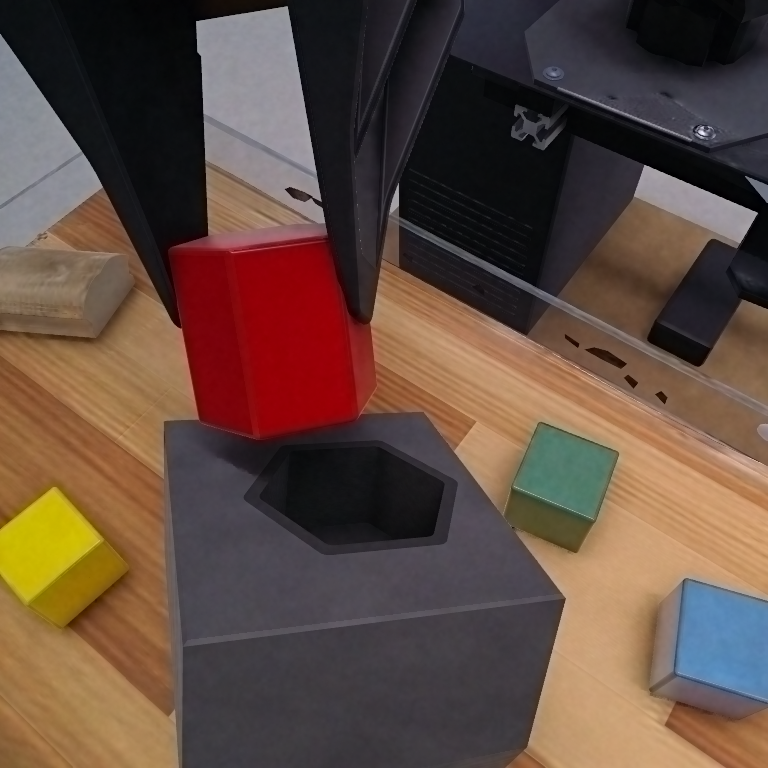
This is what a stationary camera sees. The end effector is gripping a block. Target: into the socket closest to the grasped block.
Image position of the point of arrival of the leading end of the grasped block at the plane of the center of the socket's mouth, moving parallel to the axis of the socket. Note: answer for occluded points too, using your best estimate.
(287, 468)
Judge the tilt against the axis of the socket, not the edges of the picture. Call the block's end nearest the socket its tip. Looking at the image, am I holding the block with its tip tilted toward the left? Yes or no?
No
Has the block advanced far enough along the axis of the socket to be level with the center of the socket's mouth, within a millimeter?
No
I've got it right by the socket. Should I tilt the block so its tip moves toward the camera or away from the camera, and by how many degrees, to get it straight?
Tip away from the camera, 7°
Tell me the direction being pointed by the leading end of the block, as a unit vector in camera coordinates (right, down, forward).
[0.10, 0.95, 0.30]
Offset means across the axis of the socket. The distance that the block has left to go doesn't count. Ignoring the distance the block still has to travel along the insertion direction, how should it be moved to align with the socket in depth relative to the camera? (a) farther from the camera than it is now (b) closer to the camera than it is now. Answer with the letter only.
b
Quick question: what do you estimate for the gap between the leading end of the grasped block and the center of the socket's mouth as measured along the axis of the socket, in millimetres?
16.6 mm
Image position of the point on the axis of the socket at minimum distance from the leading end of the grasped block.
(363, 427)
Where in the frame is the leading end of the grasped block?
(292, 407)
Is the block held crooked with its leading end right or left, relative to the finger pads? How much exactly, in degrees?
0°
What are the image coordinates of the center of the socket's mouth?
(356, 490)
